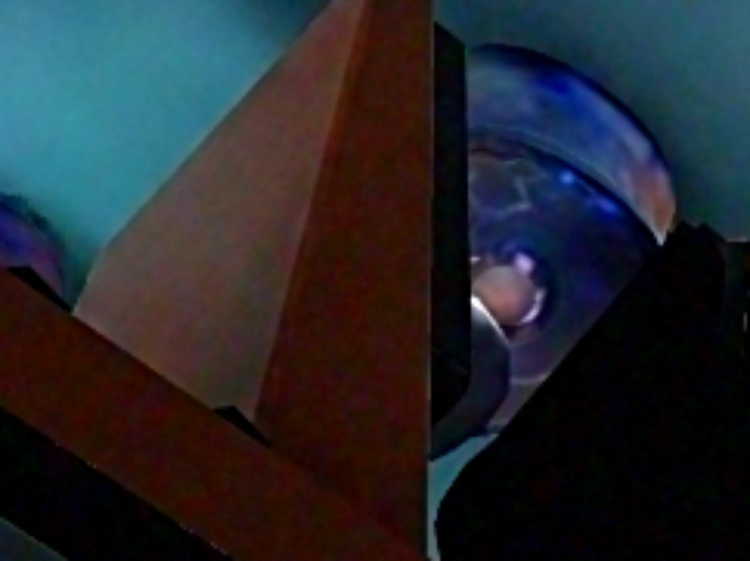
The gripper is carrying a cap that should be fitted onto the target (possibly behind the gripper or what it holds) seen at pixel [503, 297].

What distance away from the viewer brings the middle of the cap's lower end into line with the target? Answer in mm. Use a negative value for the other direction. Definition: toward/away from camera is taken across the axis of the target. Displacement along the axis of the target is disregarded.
+0.5

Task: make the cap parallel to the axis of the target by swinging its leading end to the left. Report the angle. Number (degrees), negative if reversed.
+3

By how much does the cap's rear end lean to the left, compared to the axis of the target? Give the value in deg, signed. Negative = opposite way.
+3

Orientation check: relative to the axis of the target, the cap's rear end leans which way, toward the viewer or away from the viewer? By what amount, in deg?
Away, 18°

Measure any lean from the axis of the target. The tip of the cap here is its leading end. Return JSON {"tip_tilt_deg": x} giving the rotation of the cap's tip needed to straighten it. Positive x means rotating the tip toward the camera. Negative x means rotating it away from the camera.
{"tip_tilt_deg": -18}
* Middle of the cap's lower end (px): (353, 355)
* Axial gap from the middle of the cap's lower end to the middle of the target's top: 13.7 mm
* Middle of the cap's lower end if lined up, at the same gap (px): (493, 387)
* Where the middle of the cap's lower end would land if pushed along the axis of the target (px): (375, 268)
